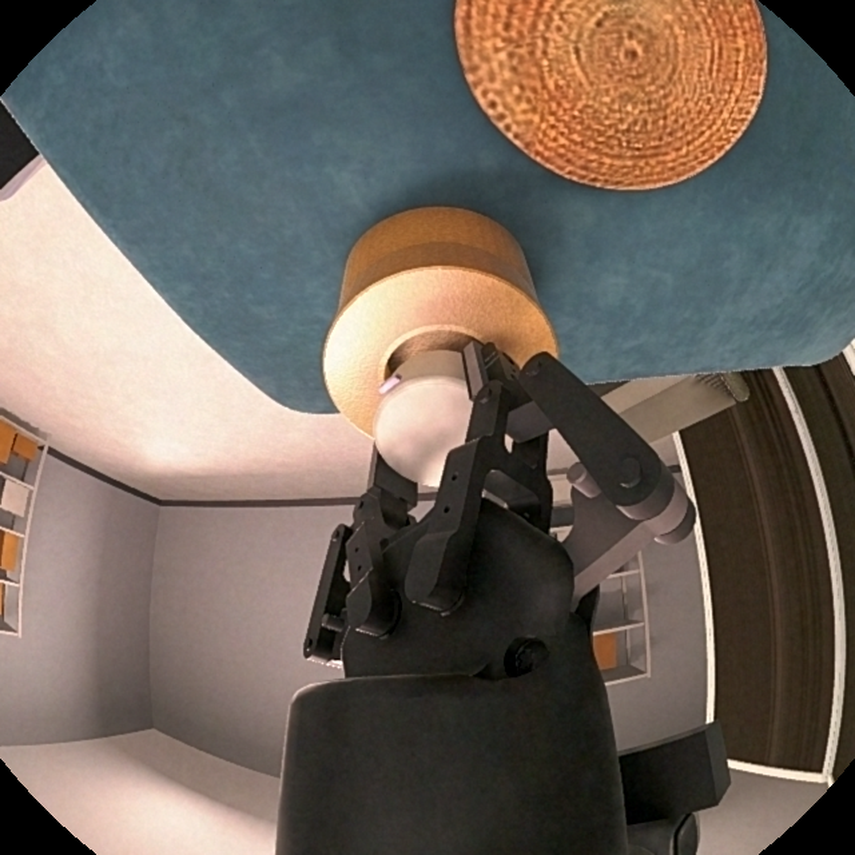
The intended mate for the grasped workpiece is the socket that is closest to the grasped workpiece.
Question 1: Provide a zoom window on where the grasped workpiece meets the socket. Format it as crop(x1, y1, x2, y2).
crop(330, 300, 530, 500)
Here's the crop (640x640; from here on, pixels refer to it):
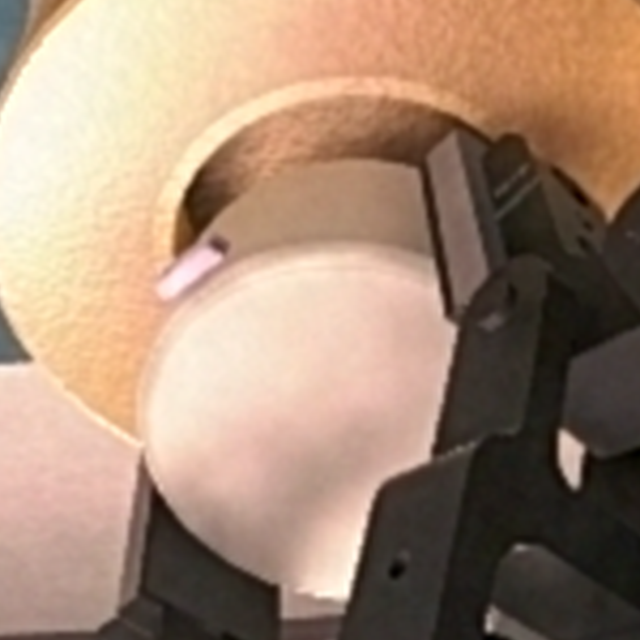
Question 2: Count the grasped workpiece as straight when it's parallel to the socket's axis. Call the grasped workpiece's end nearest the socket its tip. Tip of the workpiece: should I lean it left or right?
Left.
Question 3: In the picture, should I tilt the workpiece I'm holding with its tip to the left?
Yes
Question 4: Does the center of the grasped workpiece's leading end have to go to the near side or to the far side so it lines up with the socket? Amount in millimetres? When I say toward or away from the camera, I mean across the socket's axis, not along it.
near side, 3.6 mm
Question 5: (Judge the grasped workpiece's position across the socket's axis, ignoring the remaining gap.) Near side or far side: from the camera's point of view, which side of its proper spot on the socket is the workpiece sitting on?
Far side
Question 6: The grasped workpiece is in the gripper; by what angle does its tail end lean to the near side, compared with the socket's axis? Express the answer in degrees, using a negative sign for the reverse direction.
12
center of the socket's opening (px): [356, 253]
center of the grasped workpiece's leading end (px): [363, 335]
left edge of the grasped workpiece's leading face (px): [178, 334]
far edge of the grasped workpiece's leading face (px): [365, 486]
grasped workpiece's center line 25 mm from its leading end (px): [347, 437]
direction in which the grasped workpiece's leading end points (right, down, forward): [0.12, -0.56, 0.82]
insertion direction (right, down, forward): [0.00, -0.72, 0.69]
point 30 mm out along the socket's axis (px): [362, 397]
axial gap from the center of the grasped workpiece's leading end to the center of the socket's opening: 14.3 mm
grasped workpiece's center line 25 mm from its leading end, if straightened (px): [368, 468]
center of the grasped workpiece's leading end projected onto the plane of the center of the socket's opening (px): [360, 271]
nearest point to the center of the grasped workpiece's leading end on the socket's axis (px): [359, 317]
